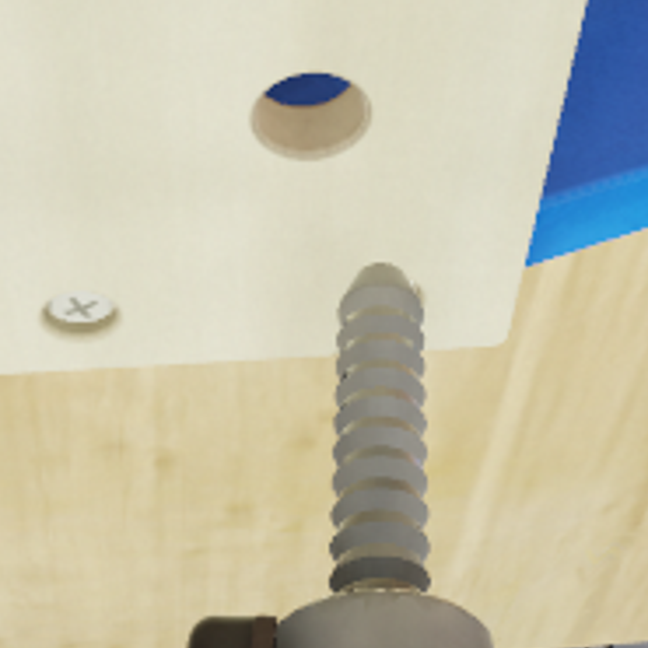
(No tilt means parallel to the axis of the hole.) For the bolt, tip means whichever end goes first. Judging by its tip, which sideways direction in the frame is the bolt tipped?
Right

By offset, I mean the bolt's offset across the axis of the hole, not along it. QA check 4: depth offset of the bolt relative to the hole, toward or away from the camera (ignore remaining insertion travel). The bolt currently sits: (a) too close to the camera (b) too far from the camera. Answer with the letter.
b

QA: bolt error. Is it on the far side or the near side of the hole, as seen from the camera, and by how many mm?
Far side, 10.1 mm

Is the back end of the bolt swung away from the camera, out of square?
No

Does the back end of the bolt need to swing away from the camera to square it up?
Yes

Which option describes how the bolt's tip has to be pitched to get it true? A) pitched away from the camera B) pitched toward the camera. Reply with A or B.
B

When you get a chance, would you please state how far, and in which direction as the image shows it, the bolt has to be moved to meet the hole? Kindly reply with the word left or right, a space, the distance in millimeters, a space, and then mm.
left 4.8 mm

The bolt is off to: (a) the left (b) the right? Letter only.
b
